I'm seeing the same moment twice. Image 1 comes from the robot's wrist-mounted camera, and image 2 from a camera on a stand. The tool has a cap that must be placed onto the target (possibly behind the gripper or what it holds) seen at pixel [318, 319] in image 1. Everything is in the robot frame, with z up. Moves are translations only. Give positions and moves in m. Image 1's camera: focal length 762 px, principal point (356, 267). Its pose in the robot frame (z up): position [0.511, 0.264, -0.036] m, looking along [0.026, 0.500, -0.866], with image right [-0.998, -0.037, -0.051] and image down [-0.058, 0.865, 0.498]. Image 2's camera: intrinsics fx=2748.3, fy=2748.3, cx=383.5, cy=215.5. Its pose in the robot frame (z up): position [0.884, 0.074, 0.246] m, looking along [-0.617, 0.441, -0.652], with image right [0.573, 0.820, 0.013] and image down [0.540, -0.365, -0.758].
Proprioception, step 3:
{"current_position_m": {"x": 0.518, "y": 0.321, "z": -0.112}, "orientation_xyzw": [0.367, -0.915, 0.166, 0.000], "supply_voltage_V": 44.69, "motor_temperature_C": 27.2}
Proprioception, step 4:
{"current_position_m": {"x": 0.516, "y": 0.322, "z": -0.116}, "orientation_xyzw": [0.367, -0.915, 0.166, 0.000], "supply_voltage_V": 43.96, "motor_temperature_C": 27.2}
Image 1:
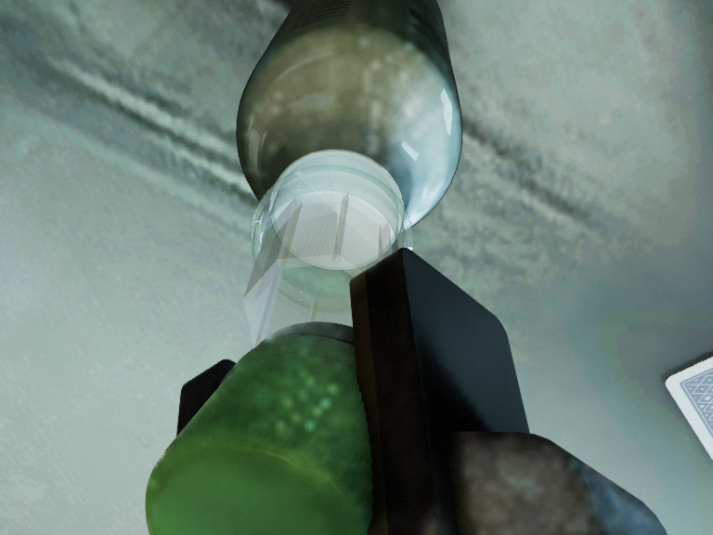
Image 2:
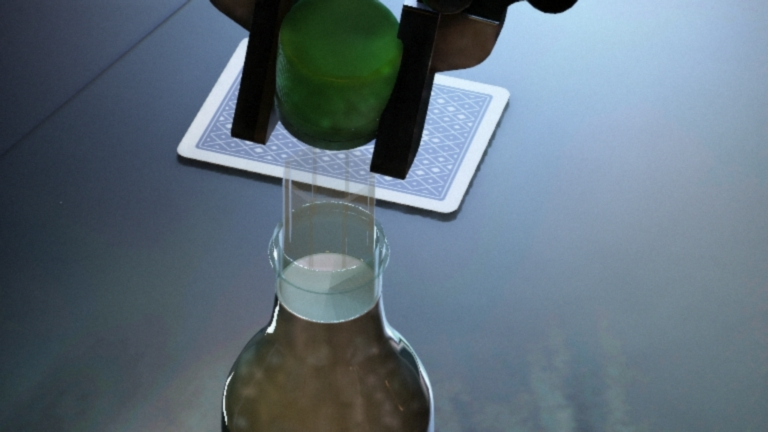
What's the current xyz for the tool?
{"x": 0.516, "y": 0.322, "z": -0.116}
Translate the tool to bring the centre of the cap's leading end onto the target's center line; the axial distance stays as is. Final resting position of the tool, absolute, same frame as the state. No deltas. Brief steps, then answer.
Now at {"x": 0.516, "y": 0.322, "z": -0.116}
Move by {"x": 0.004, "y": -0.003, "z": 0.000}
x: 0.516 + 0.004 = 0.520
y: 0.322 - 0.003 = 0.319
z: -0.116 + 0.000 = -0.116
Final answer: {"x": 0.520, "y": 0.319, "z": -0.116}
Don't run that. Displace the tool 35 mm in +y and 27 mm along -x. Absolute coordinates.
{"x": 0.489, "y": 0.357, "z": -0.116}
